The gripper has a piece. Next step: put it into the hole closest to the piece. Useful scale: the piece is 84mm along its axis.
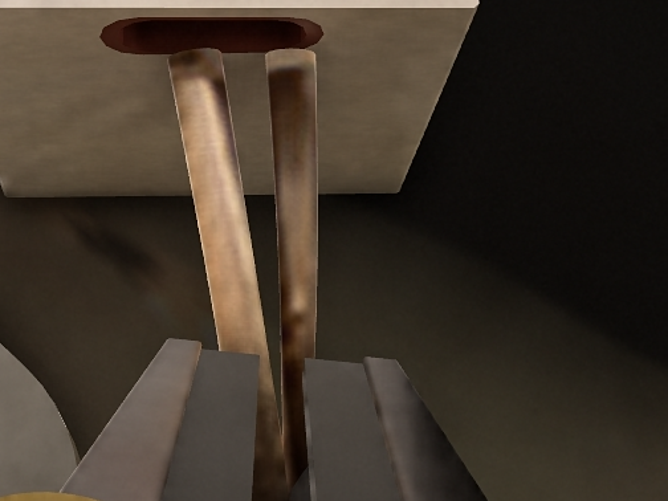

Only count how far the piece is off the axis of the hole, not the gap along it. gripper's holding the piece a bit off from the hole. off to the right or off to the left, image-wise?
to the right
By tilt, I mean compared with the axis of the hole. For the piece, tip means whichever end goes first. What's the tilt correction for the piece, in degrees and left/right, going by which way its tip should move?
4° right
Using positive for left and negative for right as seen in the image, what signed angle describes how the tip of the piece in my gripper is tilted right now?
4°
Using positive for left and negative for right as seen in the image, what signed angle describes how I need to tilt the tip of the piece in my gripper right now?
-4°
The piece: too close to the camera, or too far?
Too far
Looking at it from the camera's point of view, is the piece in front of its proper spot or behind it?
behind
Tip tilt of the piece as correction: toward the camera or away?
As correction, the tip should be tilted 2° toward the camera.
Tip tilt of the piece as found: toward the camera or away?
As found, the tip is tilted 2° away from the camera.
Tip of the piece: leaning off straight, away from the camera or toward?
Away
